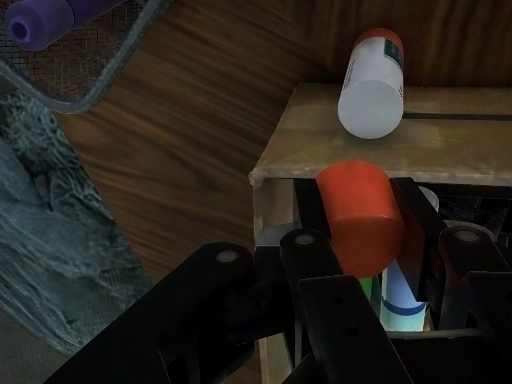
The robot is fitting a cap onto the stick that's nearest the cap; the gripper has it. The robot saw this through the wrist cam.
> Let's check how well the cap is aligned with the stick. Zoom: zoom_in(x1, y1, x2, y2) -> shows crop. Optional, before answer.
zoom_in(240, 60, 490, 310)
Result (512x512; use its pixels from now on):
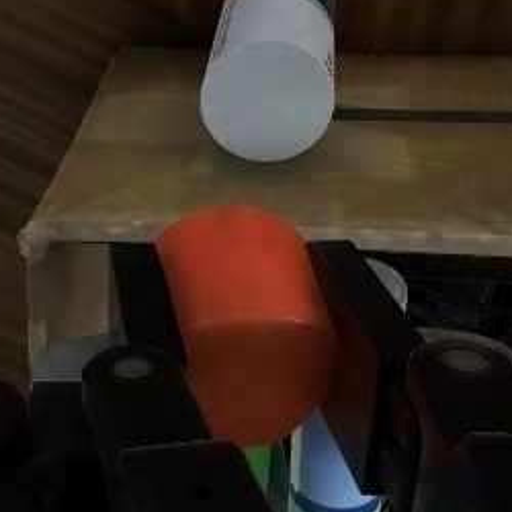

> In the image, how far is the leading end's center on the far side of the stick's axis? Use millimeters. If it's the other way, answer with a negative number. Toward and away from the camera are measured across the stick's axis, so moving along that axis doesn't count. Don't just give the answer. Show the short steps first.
Leading end at (223, 277), stick at (266, 102)
Gap along the axis ≈ 57.7 mm
Pushed straight on, it lands at (247, 130)
Its miss has a component of 29.9 px away from the camera
Scale that way ≈ 4.62 px/mm
Offset = 29.9 / 4.62 = 6.5 mm
Final answer: 6.5

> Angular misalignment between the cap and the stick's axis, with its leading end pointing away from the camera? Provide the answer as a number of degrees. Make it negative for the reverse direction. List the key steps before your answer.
If it were straight, the cap would be seen about 32° from end-on
It's seen about 39° from end-on
Its back end leans 39 - 32 = 7° away from the camera, so its leading end points towards the camera
Final answer: -7

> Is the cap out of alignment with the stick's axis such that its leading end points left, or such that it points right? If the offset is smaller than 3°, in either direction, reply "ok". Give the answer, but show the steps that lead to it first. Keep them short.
Leading end at (223, 277)
20 mm back along its center line: (241, 363)
If it were straight, that would be at (212, 349)
The difference has a component of 31.0 px right
At about 7.03 px/mm, that's 31.0 / 7.03 = 4.4 mm
Its back end leans asin(4.4 / 20) = 13° that way, so its leading end points left
Final answer: Left
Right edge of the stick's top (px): (333, 110)
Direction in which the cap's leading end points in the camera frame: [0.01, -0.62, 0.79]
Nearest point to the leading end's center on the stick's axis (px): (247, 245)
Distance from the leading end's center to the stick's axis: 7.0 mm
